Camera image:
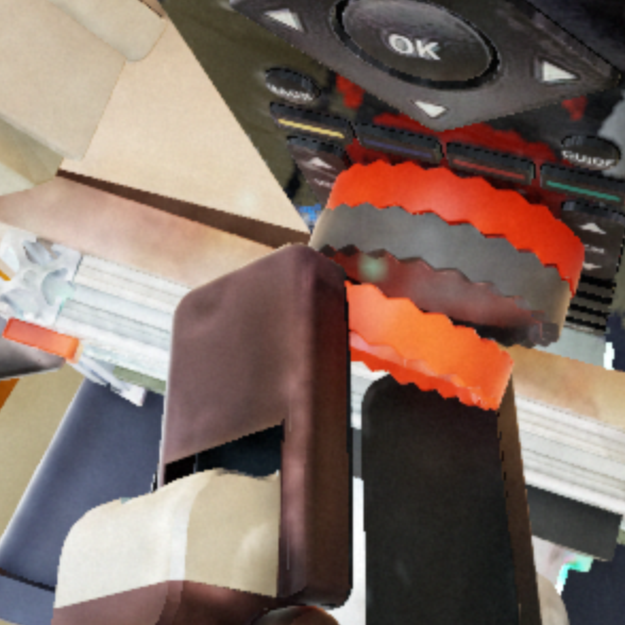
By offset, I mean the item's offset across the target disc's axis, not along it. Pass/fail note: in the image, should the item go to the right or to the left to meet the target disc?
To the right
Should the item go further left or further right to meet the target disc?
right
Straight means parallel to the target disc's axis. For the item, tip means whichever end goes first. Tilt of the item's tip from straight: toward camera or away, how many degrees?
Toward, 4°
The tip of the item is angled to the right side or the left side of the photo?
It is angled to the right side.
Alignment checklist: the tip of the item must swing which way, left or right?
left
